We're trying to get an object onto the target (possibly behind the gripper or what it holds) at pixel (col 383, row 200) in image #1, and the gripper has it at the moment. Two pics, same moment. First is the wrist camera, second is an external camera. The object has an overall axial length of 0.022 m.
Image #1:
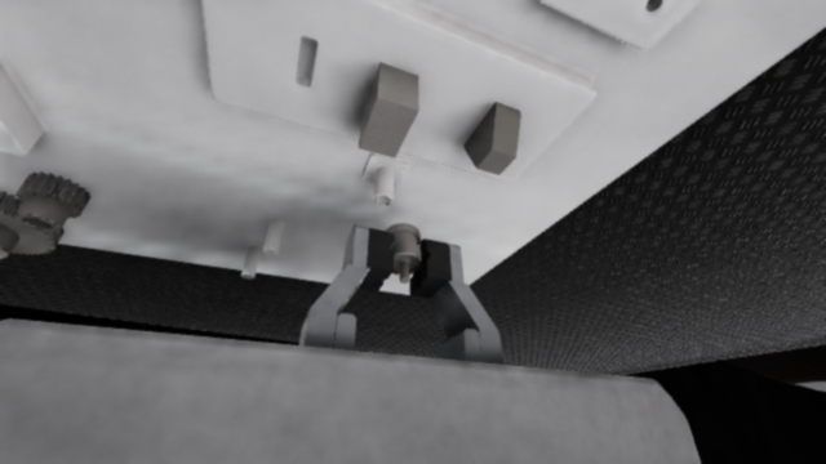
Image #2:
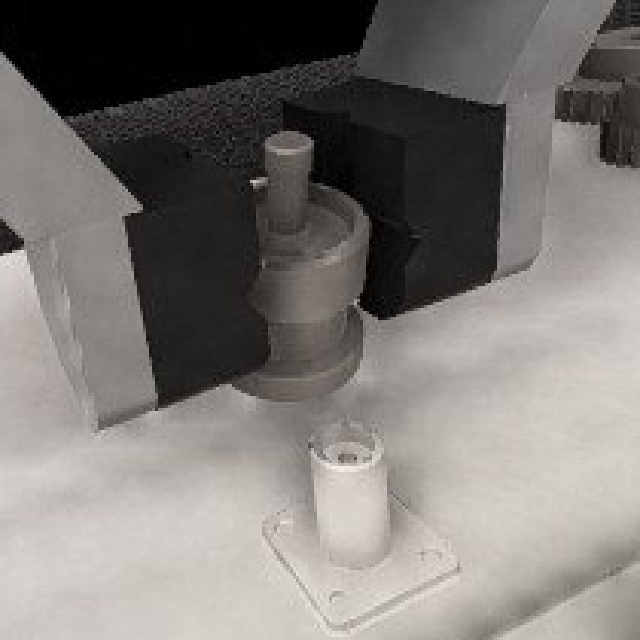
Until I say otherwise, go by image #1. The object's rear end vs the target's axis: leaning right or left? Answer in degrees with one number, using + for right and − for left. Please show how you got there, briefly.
Leading end at [401, 235]
20 mm back along its center line: [404, 275]
If it were straight, that would be at [400, 282]
The difference has a component of 3.4 px right
At about 2.75 px/mm, that's 3.4 / 2.75 = 1.2 mm
Its rear end leans asin(1.2 / 20) = 3° that way, so its leading end points left
So: 3

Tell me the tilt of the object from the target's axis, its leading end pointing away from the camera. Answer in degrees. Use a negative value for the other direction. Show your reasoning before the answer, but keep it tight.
If it were straight, the object would be seen about 60° from end-on
It's seen about 47° from end-on
Its rear end leans 60 - 47 = 13° toward the camera, so its leading end points away from the camera
So: 13
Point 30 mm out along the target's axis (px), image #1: [379, 264]
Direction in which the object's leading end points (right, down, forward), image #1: [-0.07, -0.72, 0.69]
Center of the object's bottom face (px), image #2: [282, 348]
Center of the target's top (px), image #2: [345, 443]
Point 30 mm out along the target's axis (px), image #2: [324, 195]
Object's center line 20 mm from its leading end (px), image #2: [288, 165]
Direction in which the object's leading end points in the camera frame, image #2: [0.08, 0.80, 0.60]
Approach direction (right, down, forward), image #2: [0.18, 0.90, 0.41]
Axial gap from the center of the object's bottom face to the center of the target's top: 17.1 mm
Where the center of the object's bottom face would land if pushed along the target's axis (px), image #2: [300, 483]
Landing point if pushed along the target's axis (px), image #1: [402, 200]

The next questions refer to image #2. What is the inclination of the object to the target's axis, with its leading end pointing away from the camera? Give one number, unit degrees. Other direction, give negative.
12

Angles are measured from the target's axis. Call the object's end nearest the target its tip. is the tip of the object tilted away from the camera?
yes
